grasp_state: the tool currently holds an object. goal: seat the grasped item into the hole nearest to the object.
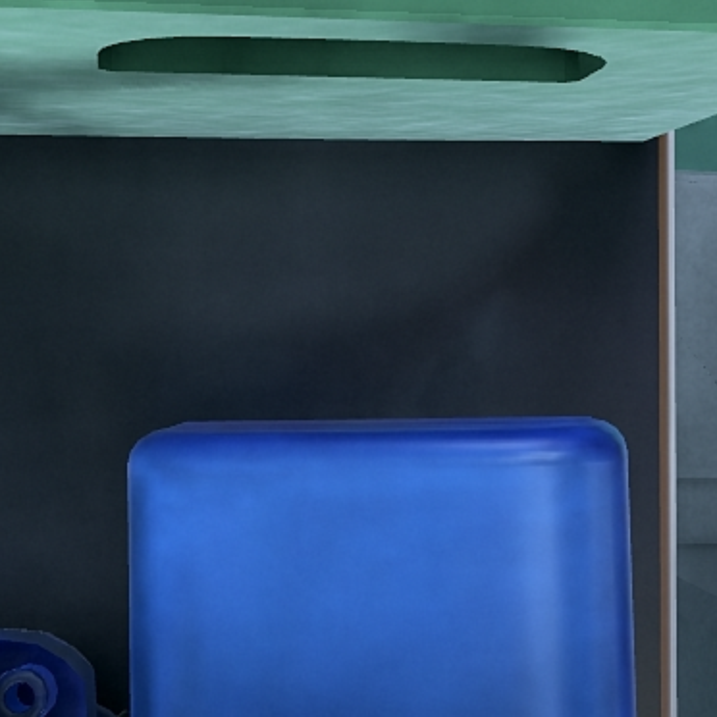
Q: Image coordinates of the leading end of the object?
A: x=368, y=424
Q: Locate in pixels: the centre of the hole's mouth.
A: x=361, y=60
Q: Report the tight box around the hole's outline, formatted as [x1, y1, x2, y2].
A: [97, 36, 604, 82]
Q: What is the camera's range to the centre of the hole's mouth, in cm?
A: 11.1 cm
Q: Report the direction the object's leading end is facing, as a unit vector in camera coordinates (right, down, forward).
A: [-0.03, -1.00, 0.06]
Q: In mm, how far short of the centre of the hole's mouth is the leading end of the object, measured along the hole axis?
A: 31.0 mm
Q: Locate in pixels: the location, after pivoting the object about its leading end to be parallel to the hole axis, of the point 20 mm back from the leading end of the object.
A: x=372, y=665
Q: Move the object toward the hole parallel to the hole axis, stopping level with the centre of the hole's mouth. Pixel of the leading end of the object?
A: x=362, y=59
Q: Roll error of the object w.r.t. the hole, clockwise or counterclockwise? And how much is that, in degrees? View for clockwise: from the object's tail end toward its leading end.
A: counterclockwise, 22°
